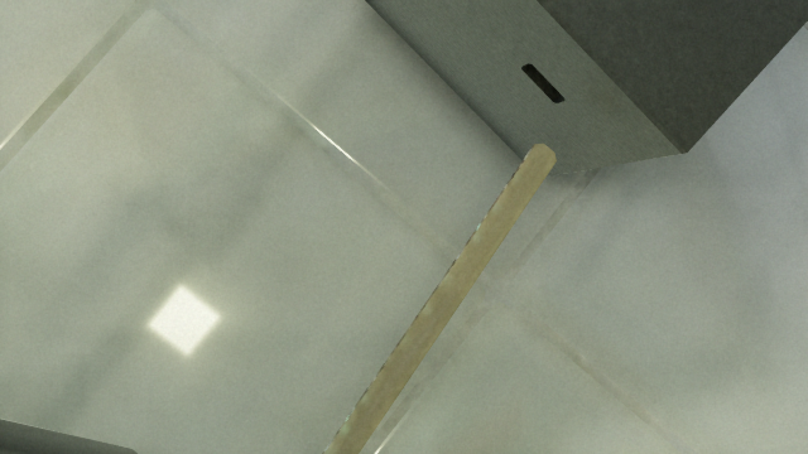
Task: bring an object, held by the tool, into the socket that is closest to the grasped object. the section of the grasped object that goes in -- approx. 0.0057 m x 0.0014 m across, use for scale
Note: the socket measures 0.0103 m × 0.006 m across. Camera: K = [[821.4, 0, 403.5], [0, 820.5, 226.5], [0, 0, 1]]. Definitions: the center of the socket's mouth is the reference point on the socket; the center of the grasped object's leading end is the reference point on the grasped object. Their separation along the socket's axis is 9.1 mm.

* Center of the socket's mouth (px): [542, 83]
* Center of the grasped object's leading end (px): [548, 148]
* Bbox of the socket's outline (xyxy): [520, 61, 566, 104]
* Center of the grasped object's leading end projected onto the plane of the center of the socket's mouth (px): [579, 115]
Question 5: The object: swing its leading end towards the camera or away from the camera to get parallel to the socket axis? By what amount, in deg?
Towards, 1 degree
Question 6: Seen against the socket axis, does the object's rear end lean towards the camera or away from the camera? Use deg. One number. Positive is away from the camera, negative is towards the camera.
-1
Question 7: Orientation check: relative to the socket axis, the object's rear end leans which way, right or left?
Right
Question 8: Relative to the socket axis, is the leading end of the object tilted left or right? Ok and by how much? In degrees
Left, 8 degrees
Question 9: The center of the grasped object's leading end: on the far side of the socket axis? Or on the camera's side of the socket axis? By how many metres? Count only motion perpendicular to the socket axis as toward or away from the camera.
Camera's side, 0.0010 m
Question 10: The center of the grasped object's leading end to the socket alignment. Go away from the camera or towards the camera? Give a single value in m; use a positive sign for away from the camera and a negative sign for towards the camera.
0.0010
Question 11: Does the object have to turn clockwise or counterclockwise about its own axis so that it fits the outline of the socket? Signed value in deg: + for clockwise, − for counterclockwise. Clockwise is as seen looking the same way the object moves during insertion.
-5
